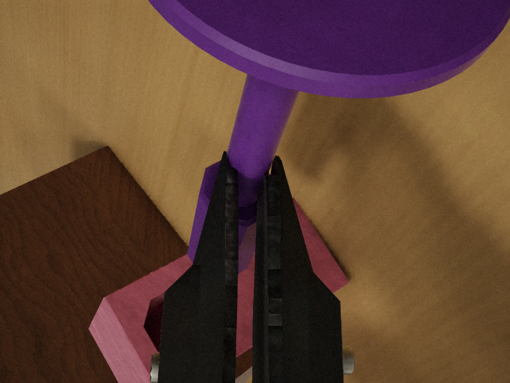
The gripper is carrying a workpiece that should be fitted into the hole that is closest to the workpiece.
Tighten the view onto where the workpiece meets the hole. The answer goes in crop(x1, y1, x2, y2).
crop(70, 100, 350, 380)
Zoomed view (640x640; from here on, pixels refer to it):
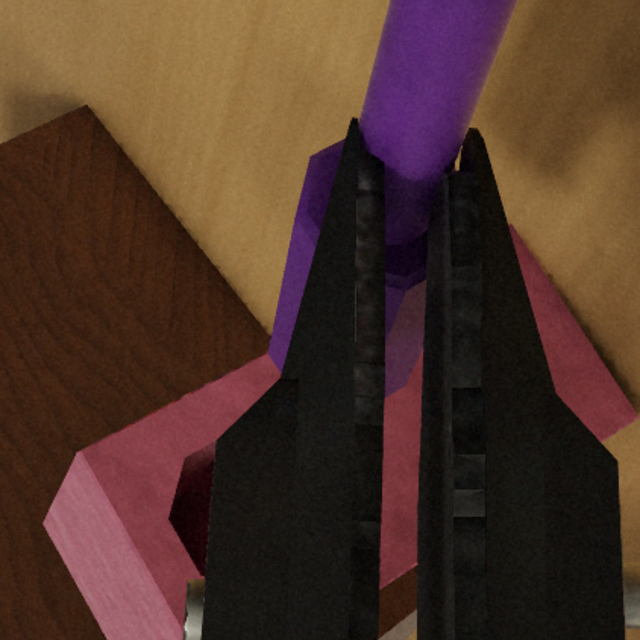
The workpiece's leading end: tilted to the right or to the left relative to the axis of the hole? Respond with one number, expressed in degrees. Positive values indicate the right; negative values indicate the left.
10
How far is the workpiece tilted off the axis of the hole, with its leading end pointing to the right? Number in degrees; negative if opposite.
10
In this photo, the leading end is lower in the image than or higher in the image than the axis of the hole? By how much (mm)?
14.1 mm higher
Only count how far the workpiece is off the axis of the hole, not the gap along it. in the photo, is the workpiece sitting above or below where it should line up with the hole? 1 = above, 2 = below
1
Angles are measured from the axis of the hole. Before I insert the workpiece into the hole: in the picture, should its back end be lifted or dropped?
Dropped
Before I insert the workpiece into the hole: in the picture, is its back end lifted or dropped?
Lifted
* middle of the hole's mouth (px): (249, 508)
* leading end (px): (342, 345)
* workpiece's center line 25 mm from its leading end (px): (368, 263)
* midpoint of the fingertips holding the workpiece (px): (411, 114)
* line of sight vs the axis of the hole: 19°
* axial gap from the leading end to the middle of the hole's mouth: 31.2 mm
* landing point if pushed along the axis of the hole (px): (280, 415)
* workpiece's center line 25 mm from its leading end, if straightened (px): (405, 273)
